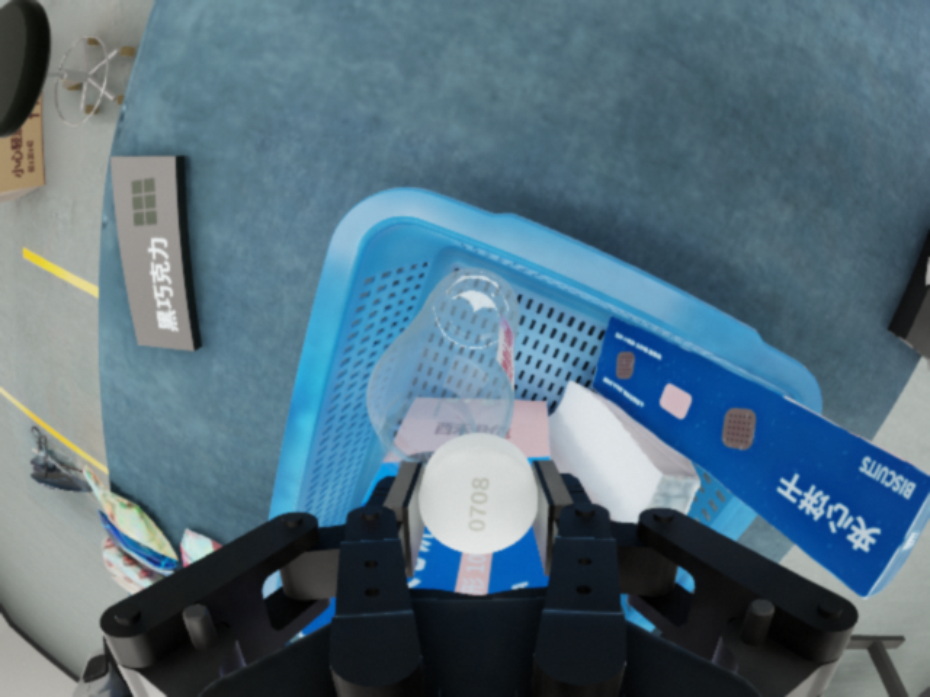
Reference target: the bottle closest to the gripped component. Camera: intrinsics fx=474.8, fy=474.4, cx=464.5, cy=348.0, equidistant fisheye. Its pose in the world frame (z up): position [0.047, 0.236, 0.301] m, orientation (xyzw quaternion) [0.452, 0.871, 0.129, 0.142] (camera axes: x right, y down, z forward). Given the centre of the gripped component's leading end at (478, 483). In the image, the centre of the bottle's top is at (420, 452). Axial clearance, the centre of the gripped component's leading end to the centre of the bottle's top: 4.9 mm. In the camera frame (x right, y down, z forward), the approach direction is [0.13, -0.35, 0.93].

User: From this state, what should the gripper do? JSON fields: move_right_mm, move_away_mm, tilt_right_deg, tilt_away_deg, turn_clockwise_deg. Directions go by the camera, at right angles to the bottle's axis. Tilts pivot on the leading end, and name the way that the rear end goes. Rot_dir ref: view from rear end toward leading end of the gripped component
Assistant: {"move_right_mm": -21.2, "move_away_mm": -2.3, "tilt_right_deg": -3, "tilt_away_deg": 15, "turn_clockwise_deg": 0}
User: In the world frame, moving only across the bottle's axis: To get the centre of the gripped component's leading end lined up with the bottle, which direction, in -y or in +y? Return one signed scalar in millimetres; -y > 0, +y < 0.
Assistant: 20.7
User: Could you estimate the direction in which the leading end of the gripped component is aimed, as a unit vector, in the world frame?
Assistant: [0.26, 0.04, -0.96]
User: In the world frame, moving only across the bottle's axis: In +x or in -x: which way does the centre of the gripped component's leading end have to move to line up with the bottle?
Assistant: +x
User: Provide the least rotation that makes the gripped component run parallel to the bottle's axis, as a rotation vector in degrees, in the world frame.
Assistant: [-3, 15, 0]
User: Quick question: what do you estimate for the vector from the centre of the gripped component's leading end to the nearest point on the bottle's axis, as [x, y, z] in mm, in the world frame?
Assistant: [5.1, -20.7, 0.0]
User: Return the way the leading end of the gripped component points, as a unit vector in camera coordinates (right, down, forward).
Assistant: [0.02, -0.12, 0.99]
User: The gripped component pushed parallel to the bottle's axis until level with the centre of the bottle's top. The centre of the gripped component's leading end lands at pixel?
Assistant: (479, 474)
